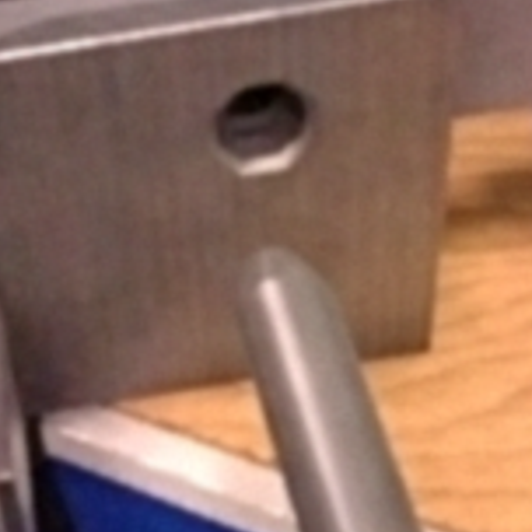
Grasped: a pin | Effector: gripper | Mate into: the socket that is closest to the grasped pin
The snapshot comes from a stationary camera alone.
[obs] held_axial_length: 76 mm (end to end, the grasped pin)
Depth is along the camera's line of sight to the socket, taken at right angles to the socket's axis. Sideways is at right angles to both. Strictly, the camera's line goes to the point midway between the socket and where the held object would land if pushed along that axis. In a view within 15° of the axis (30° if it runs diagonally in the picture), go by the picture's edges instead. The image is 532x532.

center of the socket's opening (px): x=264, y=127
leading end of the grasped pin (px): x=266, y=261
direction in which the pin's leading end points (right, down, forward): [-0.15, -0.73, 0.66]
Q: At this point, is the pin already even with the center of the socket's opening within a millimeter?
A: no
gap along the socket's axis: 23 mm
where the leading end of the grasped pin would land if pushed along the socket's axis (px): x=214, y=112
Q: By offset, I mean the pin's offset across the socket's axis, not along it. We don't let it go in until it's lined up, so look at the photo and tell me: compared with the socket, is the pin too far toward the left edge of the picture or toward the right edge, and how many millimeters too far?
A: Toward the left edge, 4 mm
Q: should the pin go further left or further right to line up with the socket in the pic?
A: further right
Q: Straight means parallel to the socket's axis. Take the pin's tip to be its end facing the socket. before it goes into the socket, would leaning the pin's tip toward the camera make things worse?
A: yes
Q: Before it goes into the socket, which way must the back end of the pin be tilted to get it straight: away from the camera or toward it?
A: The back end must be tilted 10.1° toward the camera.
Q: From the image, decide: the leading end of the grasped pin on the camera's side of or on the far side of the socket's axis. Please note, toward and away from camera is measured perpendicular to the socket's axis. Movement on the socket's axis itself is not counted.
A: camera's side
